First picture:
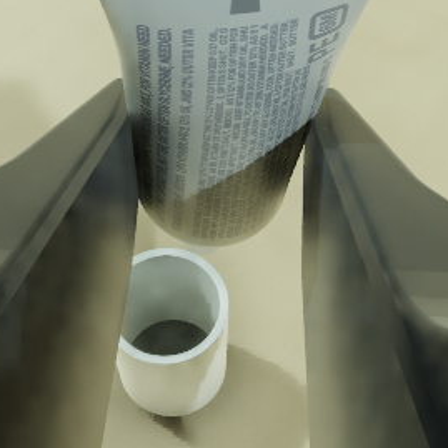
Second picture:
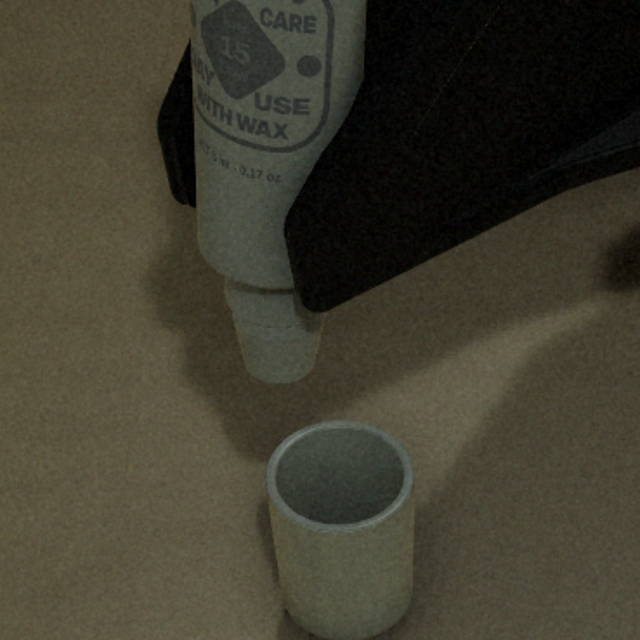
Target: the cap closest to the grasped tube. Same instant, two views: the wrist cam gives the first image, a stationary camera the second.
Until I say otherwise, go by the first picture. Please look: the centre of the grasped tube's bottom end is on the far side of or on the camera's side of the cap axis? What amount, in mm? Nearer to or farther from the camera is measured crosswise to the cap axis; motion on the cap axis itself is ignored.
far side, 2.3 mm
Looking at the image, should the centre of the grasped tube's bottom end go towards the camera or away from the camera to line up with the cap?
towards
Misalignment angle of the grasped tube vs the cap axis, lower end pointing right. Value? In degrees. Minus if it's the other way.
-4
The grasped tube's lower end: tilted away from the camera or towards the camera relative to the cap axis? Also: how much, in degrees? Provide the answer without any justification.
away, 8 degrees
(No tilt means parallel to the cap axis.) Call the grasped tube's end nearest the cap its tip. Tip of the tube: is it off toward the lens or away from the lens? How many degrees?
Away from the lens, 8°
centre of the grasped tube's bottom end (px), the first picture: [203, 227]
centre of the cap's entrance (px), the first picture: [165, 304]
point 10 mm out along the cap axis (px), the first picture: [161, 267]
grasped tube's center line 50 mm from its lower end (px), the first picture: [235, 25]
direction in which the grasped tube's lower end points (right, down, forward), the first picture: [-0.05, 0.44, 0.90]
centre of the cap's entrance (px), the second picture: [339, 475]
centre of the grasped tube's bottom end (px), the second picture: [279, 366]
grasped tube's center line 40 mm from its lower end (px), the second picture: [277, 30]
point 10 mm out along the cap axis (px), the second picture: [334, 409]
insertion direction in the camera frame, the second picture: [0.15, 0.68, 0.72]
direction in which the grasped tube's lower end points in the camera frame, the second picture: [0.08, 0.78, 0.62]
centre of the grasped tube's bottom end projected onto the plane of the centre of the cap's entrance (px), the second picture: [288, 463]
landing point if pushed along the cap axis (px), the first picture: [206, 284]
